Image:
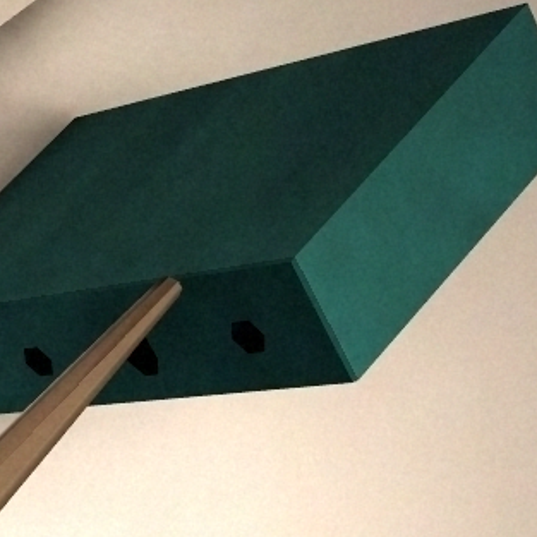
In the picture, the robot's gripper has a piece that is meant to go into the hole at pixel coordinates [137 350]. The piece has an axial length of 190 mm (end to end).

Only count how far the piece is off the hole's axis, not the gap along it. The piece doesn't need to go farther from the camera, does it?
Yes, it does.
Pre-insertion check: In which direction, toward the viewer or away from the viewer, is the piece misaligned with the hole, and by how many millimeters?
Toward the viewer, 23 mm
